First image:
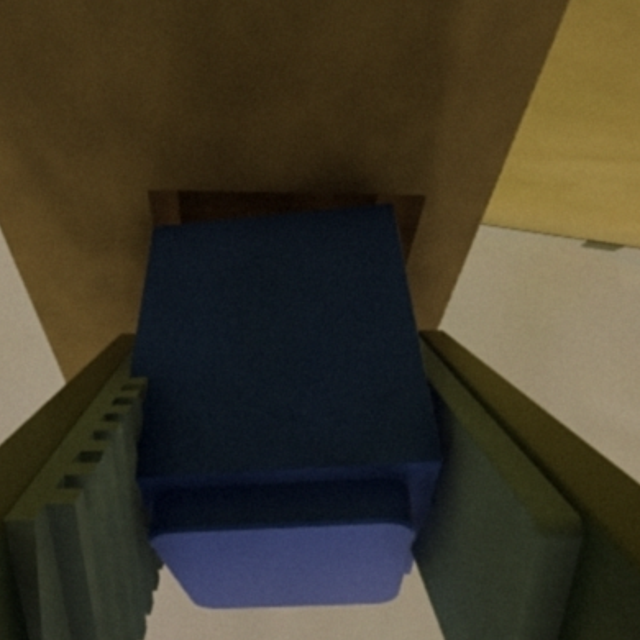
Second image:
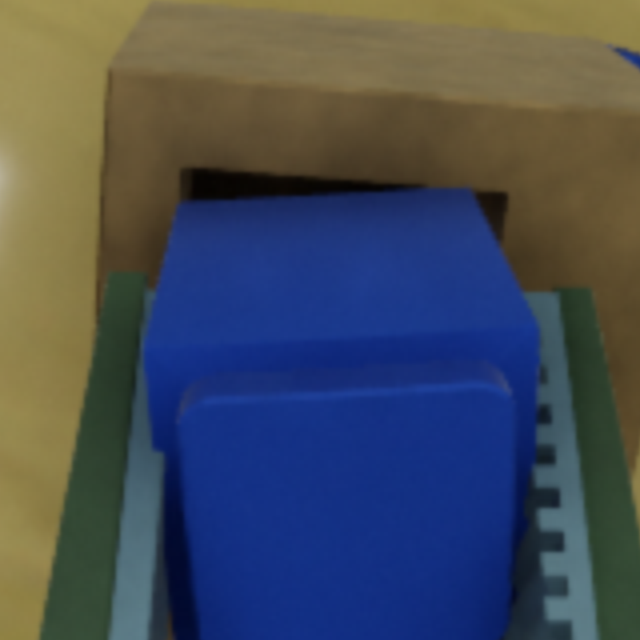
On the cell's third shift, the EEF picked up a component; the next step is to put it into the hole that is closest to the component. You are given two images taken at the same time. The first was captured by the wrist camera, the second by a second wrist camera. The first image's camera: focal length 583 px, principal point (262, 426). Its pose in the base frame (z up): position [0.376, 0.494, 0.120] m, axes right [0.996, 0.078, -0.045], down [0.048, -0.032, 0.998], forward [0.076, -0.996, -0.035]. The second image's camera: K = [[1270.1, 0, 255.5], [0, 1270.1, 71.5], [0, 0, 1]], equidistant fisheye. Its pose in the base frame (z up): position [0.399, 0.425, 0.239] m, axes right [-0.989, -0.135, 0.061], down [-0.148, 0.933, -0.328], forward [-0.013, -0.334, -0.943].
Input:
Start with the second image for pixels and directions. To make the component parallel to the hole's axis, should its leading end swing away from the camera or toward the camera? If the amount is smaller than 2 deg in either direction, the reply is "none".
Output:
none

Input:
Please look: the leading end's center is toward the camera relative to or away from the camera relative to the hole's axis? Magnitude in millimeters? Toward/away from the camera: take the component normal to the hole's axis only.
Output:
Toward, 0.6 mm

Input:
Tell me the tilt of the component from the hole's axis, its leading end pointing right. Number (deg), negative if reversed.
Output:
0

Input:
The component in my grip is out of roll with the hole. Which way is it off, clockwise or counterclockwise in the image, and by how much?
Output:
Counterclockwise, by 8°.

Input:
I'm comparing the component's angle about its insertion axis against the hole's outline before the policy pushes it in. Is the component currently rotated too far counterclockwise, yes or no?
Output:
Yes.

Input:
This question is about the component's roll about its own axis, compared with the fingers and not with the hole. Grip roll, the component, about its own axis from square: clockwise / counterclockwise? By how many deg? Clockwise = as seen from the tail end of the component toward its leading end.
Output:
Counterclockwise, 6 deg
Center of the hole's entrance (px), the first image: (280, 295)
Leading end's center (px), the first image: (281, 301)
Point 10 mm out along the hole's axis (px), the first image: (282, 344)
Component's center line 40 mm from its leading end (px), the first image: (286, 546)
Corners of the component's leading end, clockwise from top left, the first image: (152, 225), (393, 201), (380, 359), (200, 372)
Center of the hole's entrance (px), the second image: (330, 331)
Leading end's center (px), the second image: (330, 329)
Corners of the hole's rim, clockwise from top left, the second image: (180, 166), (508, 192), (464, 478), (161, 457)
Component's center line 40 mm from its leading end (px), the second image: (349, 516)
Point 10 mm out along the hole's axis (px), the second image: (333, 369)
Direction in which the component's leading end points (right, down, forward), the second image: [0.01, -0.20, 0.98]
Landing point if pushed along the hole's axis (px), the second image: (329, 327)
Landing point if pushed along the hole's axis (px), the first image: (281, 298)
